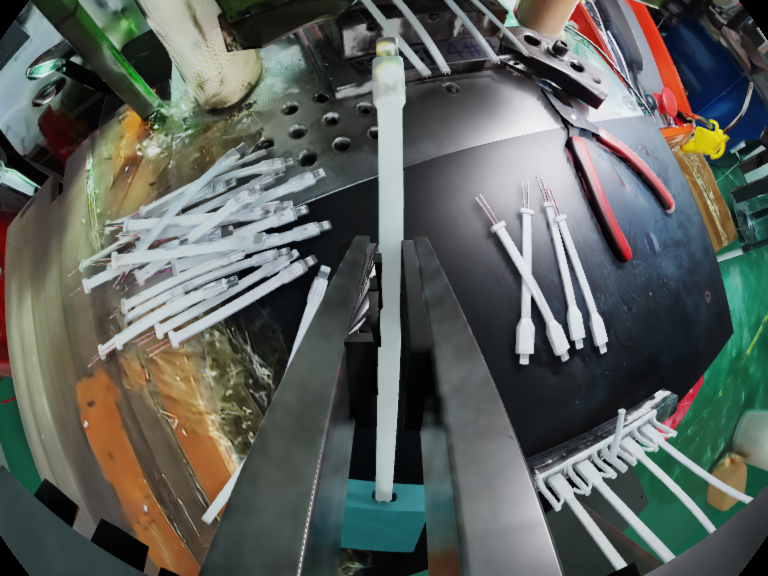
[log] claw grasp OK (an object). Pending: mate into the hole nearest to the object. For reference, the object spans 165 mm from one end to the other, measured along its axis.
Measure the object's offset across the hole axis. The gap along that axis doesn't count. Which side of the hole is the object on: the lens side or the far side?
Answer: the lens side

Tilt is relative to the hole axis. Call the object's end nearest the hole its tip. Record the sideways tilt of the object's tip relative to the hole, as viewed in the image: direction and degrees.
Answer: Right, 7°

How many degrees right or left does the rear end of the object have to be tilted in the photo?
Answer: 7° right.
